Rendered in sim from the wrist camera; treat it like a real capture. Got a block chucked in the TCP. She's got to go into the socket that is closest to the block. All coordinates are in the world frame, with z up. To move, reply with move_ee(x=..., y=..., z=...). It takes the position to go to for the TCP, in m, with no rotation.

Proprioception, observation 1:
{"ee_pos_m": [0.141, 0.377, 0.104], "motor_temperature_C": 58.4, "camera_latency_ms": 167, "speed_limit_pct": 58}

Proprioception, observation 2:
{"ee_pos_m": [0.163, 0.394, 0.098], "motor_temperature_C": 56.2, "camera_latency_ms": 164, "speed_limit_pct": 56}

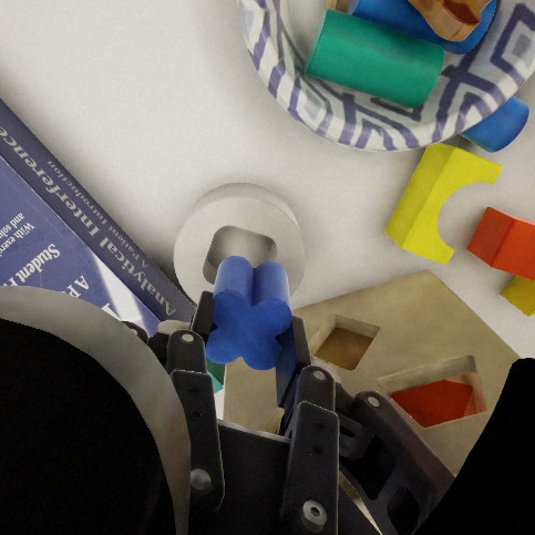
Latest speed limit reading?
56%
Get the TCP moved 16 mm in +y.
move_ee(x=0.163, y=0.410, z=0.098)
